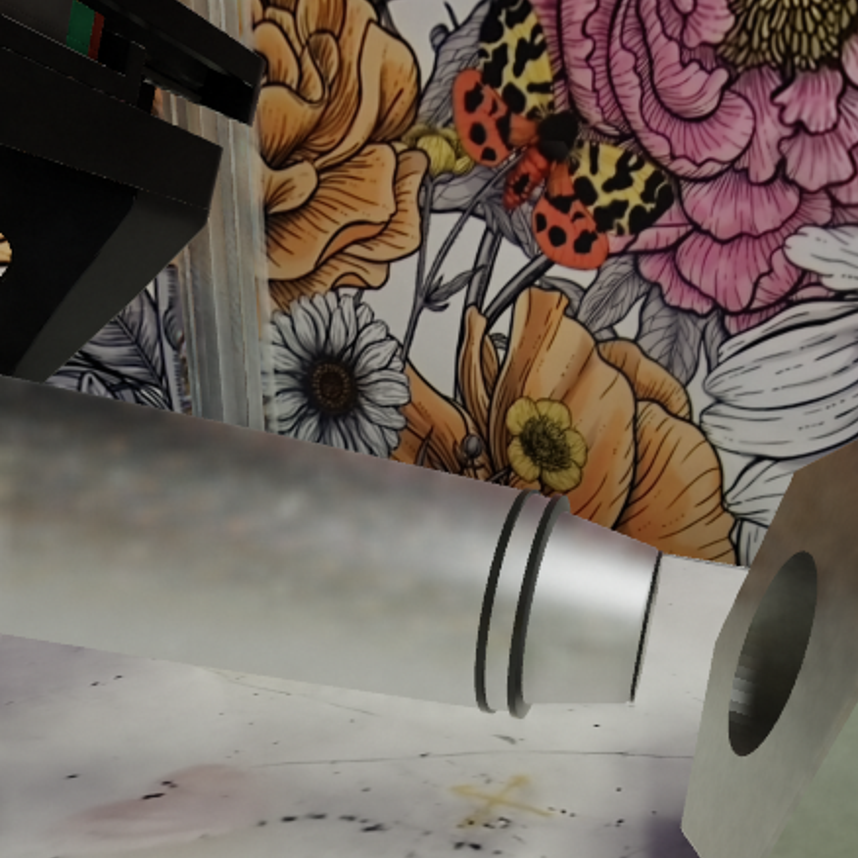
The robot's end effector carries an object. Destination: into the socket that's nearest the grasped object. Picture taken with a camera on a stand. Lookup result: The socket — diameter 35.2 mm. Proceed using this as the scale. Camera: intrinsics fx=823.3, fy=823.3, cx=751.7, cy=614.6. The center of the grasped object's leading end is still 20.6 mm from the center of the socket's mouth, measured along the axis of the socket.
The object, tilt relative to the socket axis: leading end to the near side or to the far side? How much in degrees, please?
near side, 9°
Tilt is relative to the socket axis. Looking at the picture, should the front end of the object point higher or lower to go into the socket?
lower
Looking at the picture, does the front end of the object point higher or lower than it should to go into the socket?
higher
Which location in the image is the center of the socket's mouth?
(769, 652)
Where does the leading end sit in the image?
(649, 626)
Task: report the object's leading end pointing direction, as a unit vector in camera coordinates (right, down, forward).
[0.98, 0.19, 0.10]
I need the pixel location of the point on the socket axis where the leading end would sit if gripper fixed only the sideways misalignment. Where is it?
(651, 613)
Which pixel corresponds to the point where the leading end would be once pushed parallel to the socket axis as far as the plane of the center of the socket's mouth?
(770, 666)
